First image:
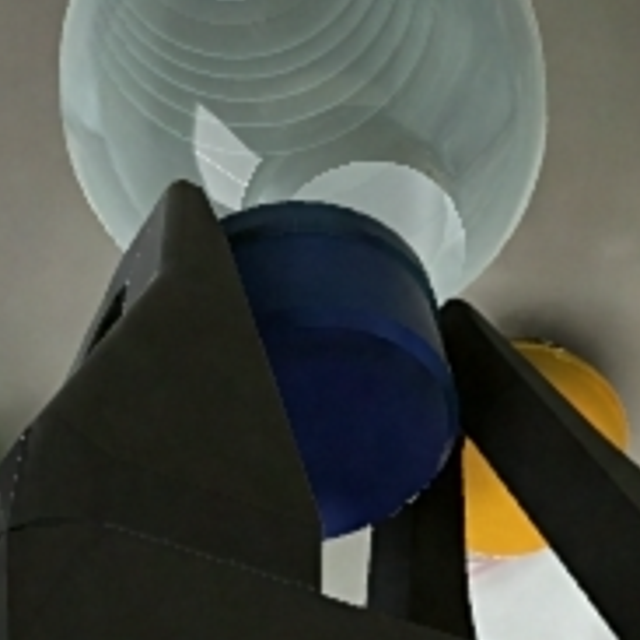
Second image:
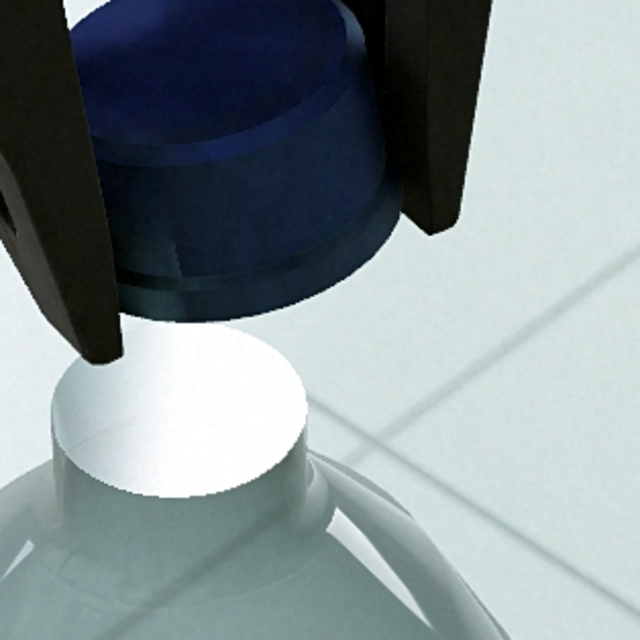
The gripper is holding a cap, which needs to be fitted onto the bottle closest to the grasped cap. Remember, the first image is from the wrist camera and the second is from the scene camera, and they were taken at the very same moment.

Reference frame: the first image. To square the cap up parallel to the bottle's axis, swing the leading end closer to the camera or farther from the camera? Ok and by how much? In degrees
Farther, 11°
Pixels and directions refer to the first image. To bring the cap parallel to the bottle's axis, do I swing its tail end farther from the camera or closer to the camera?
Closer
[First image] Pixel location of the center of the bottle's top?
(367, 255)
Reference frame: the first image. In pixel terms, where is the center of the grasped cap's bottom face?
(289, 328)
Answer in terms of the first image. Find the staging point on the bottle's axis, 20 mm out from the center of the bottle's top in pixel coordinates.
(393, 322)
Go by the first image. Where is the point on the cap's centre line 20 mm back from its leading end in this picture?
(309, 440)
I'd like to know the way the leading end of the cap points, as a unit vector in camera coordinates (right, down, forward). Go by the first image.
[-0.14, -0.56, 0.82]
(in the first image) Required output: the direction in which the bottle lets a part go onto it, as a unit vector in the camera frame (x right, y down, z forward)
[-0.14, -0.39, 0.91]
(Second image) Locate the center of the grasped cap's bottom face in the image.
(231, 217)
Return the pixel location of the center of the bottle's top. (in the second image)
(178, 408)
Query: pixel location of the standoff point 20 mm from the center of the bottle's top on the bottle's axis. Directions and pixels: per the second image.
(173, 263)
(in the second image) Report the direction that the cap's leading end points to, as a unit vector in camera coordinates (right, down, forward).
[0.13, 0.79, 0.60]
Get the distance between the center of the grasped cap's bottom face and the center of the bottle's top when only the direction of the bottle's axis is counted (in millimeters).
17 mm
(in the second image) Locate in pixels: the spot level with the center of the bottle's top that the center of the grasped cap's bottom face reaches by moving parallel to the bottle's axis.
(234, 337)
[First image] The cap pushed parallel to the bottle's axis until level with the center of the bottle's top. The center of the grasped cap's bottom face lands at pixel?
(276, 272)
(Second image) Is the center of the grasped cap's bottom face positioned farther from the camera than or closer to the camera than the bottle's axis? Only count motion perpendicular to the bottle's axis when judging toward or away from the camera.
Farther
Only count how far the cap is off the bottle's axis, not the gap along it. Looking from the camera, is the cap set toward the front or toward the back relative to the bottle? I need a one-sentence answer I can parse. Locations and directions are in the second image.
It is set toward the back.
